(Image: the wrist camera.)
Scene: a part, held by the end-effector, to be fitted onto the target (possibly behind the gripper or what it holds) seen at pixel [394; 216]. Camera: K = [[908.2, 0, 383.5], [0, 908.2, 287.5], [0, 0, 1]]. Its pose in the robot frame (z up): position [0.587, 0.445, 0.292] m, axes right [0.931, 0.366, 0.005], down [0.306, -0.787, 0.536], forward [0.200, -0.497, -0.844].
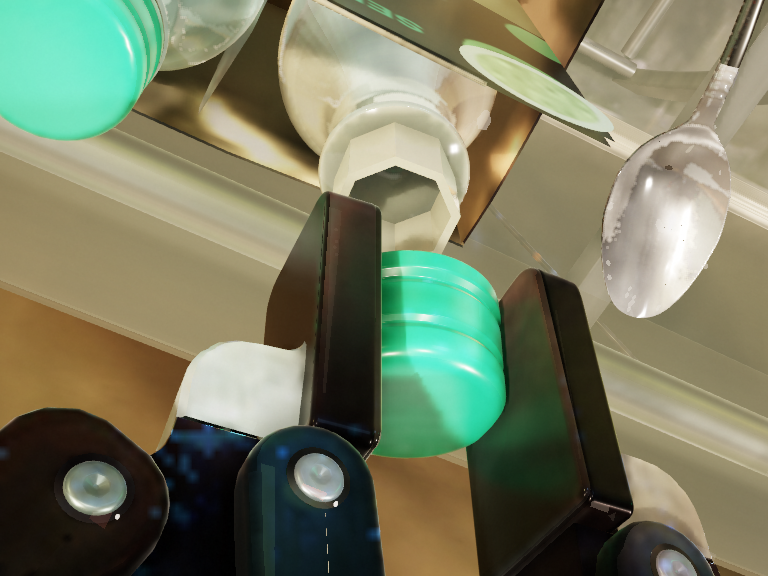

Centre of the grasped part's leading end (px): (406, 308)
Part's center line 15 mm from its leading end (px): (405, 399)
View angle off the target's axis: 28°
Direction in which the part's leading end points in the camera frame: [0.03, -0.76, 0.65]
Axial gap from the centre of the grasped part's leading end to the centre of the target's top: 22 mm
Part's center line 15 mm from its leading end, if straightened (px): (409, 375)
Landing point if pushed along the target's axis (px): (403, 231)
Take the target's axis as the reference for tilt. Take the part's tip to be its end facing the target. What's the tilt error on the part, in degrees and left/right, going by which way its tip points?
3° right
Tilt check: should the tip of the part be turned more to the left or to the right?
left
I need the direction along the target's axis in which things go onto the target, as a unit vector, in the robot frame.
[0.00, 0.00, -1.00]
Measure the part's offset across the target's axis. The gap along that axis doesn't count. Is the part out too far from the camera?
Yes
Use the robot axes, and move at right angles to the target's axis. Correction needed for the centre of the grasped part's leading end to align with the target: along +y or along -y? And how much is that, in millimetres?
+y, 2 mm
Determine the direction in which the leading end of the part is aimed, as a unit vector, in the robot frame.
[-0.08, 0.29, -0.95]
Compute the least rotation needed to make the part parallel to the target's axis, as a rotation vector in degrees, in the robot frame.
[-17, -5, 0]
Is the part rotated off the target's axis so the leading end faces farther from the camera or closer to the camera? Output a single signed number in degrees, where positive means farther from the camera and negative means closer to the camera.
-17
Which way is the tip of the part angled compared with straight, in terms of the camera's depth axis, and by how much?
Toward the camera, 17°
